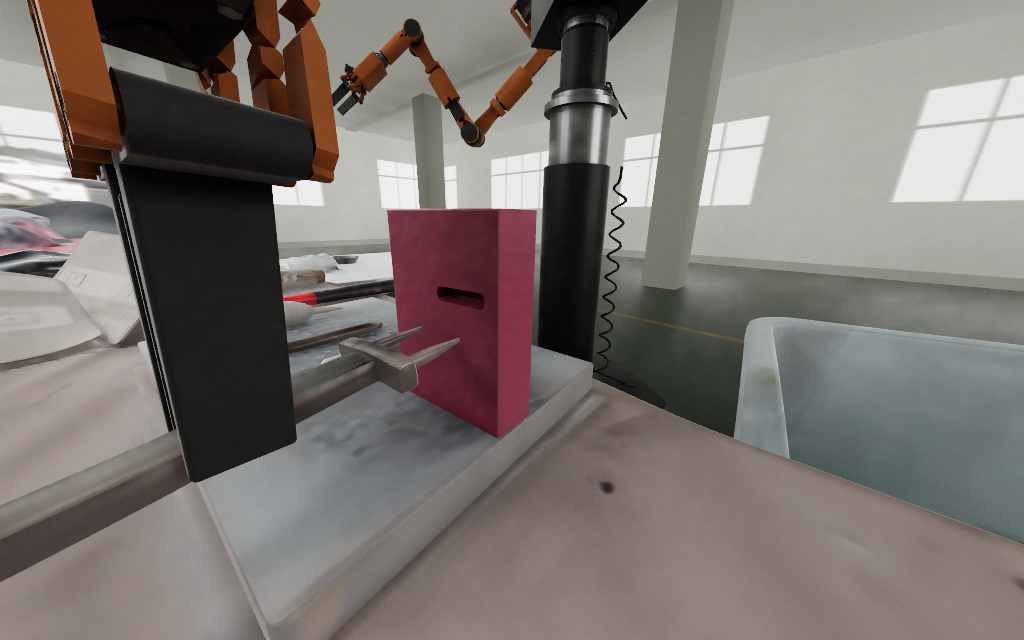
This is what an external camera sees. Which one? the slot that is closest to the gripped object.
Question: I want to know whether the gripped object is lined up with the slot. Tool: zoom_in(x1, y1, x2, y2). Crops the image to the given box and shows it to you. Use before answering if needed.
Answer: zoom_in(220, 190, 540, 510)
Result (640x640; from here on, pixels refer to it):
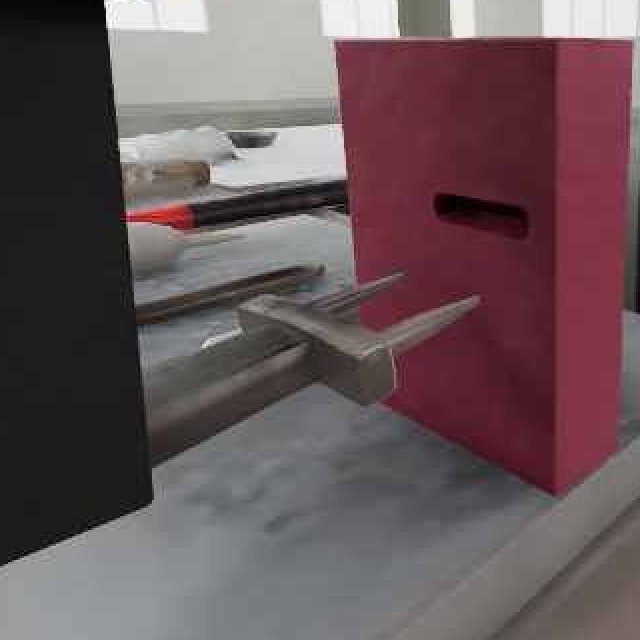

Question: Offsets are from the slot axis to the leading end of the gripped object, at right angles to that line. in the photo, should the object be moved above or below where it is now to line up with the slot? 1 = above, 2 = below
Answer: 1

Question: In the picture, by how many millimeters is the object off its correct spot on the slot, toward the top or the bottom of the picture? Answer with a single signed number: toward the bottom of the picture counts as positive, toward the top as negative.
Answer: +13.2 mm

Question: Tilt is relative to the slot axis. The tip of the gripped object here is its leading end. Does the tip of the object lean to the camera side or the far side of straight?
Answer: It leans to the camera side, by 2°.

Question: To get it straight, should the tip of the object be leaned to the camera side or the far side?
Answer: Lean it 2° to the far side.

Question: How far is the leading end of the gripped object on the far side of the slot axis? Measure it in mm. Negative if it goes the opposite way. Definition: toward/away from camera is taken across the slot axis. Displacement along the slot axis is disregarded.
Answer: 8.6

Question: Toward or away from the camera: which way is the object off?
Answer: Away from the camera

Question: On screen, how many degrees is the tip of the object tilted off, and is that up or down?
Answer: 7°, up

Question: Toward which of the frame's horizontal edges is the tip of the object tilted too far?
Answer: Toward the top edge

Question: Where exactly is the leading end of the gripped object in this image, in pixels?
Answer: [439, 286]

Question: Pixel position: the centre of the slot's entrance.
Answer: [478, 214]

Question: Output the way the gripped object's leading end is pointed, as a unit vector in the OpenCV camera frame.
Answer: [0.60, -0.34, 0.72]

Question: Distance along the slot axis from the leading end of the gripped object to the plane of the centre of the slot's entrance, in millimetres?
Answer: 9.6 mm

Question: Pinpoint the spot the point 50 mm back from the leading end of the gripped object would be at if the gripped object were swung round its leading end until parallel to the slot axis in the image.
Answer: [201, 365]

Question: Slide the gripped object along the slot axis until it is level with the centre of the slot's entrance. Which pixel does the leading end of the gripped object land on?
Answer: [471, 276]
